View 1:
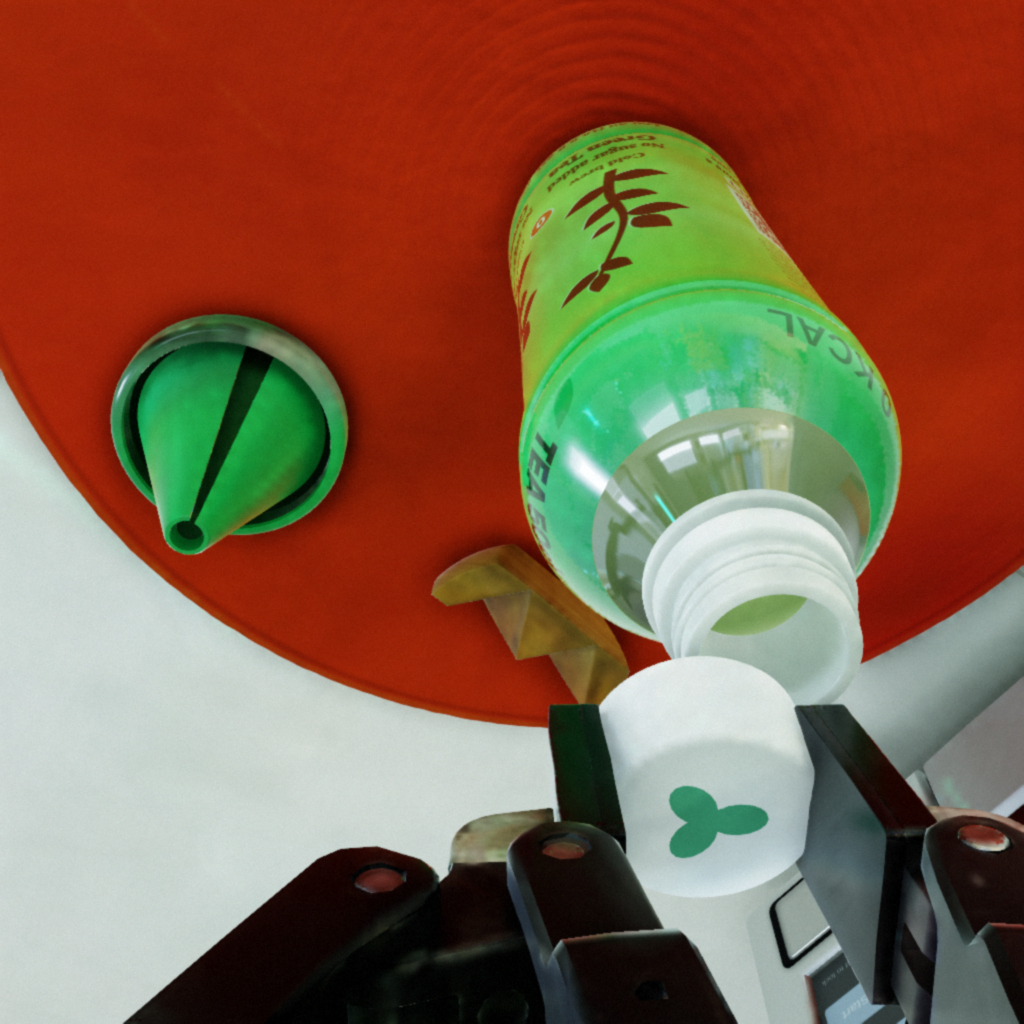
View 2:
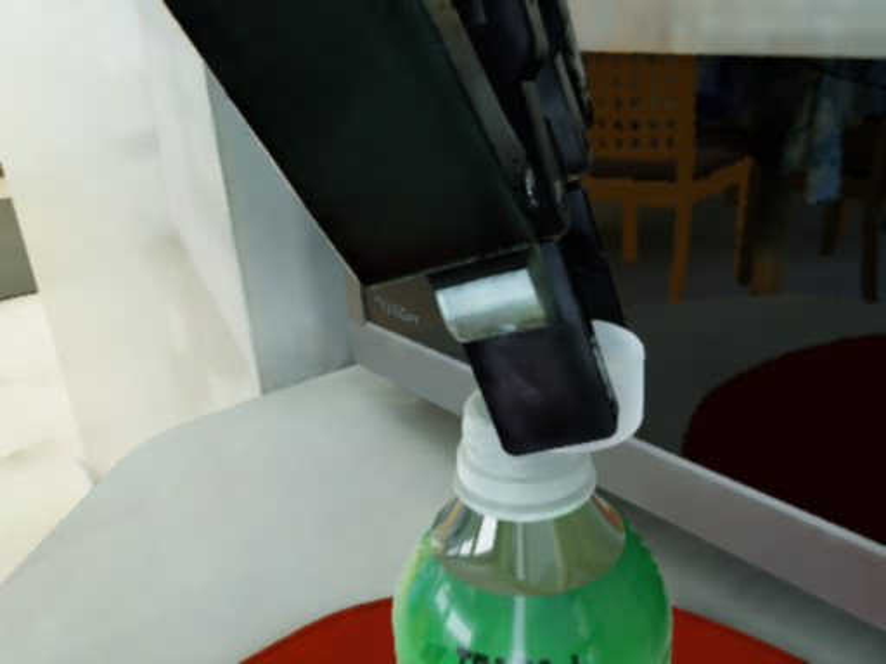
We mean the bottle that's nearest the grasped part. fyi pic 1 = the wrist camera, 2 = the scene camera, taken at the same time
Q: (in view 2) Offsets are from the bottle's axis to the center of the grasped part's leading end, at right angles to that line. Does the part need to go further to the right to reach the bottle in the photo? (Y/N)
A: N

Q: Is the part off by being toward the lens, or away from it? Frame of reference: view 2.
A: Toward the lens, 12.8 mm.

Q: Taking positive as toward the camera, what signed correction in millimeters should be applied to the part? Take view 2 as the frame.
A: -12.8 mm
